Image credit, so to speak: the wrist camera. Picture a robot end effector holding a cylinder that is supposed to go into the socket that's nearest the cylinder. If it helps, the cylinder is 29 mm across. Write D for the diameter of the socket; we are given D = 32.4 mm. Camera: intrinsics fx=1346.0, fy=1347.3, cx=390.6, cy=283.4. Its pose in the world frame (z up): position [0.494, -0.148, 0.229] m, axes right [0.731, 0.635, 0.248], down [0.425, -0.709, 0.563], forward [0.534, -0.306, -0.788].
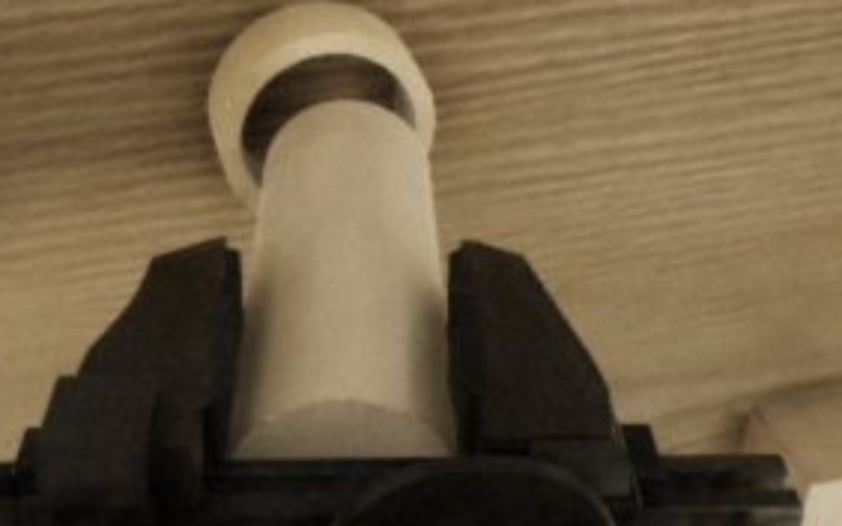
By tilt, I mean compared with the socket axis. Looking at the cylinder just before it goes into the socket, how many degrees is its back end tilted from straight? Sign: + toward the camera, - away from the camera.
+10°
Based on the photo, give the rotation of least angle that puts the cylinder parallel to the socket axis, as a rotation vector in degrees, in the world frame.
[-4, 14, 0]
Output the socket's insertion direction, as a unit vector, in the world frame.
[0.00, 0.00, -1.00]
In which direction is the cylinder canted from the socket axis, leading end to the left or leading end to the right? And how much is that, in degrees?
Right, 10°
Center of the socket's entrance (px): (329, 135)
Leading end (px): (347, 176)
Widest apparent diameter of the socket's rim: 177 px
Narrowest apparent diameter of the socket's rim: 152 px
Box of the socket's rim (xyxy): [242, 54, 414, 210]
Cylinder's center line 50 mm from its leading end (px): (344, 324)
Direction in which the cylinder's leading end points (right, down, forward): [-0.02, -0.49, 0.87]
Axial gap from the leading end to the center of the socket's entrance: 1.52 cm
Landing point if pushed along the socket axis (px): (328, 135)
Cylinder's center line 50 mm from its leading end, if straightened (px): (422, 347)
